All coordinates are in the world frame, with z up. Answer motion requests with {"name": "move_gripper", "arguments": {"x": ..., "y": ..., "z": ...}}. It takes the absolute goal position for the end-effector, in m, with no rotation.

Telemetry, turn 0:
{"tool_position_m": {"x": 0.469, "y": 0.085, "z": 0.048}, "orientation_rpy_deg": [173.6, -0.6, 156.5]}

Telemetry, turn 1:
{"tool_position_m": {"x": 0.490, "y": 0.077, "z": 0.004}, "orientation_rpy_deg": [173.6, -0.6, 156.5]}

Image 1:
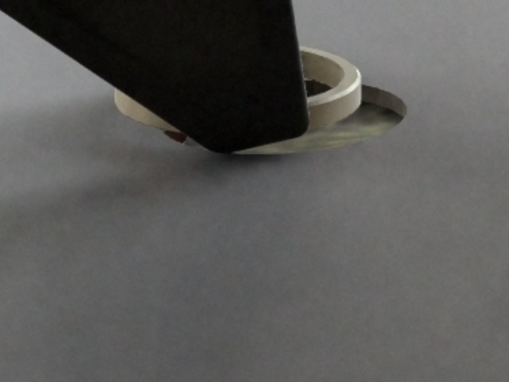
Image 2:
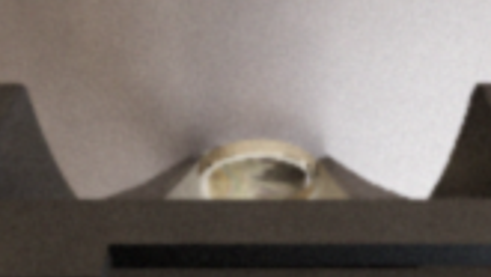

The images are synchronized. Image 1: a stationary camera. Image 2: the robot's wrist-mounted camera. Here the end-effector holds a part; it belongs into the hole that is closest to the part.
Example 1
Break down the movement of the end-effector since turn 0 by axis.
{"x": 0.021, "y": -0.008, "z": -0.044}

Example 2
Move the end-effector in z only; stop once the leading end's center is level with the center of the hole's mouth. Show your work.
Now at {"x": 0.490, "y": 0.077, "z": 0.004}
Move by {"x": 0.000, "y": 0.000, "z": -0.002}
x: 0.490 + 0.000 = 0.490
y: 0.077 + 0.000 = 0.077
z: 0.004 - 0.002 = 0.002
Answer: {"name": "move_gripper", "arguments": {"x": 0.490, "y": 0.077, "z": 0.002}}
